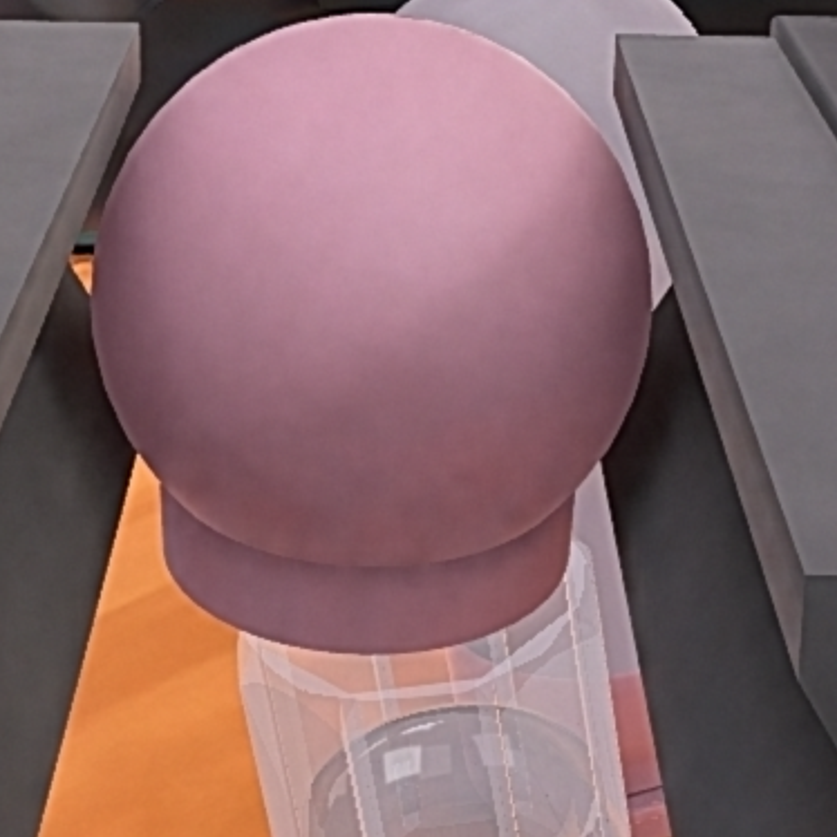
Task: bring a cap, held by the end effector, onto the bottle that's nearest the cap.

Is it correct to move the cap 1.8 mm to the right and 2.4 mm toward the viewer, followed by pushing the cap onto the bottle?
No. That move goes the wrong way. Swing the cap's back end 10.2° to the left and 2.4° toward the viewer, pivoting on its leading end. Shift the cap 1.8 mm to the right and 2.4 mm away from the viewer. Then slide it straight on.
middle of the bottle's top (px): [413, 590]
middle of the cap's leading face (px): [366, 543]
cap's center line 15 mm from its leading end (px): [372, 253]
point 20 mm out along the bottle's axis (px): [349, 230]
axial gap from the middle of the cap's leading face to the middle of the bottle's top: 4.8 mm
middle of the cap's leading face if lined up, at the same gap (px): [398, 508]
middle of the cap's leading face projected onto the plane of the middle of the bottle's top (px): [381, 626]
